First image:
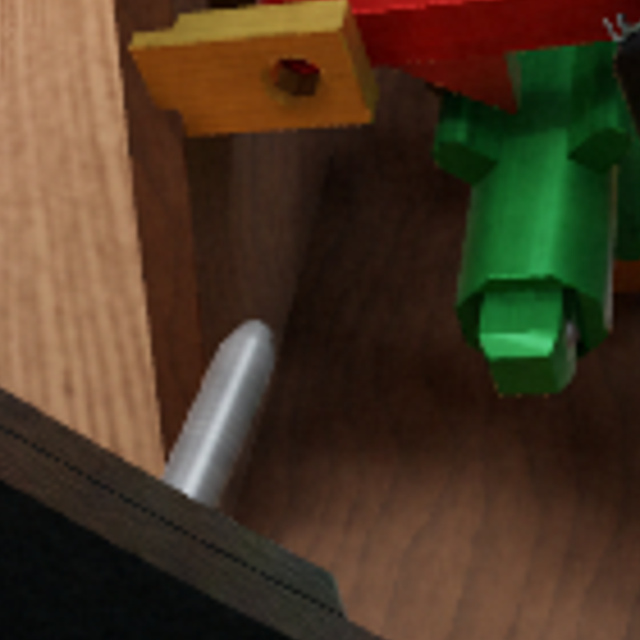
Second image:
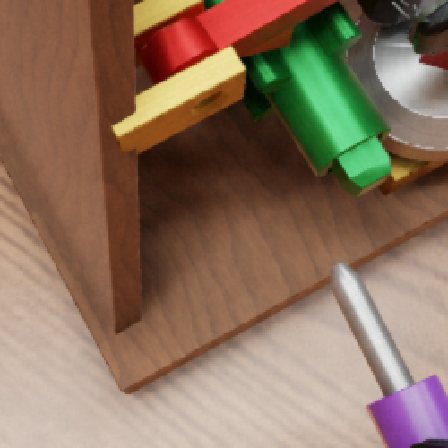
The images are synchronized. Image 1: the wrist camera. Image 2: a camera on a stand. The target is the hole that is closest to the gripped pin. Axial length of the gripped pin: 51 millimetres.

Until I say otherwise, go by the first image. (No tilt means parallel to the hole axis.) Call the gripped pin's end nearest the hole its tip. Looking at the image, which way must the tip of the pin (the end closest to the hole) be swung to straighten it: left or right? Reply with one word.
left

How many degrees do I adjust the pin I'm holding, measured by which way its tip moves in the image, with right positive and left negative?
-6°

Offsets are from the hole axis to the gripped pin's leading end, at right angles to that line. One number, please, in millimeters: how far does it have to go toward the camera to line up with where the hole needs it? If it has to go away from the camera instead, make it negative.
-2.9 mm

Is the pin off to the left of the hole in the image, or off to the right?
It's off to the right.

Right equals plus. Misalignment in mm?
3.5 mm
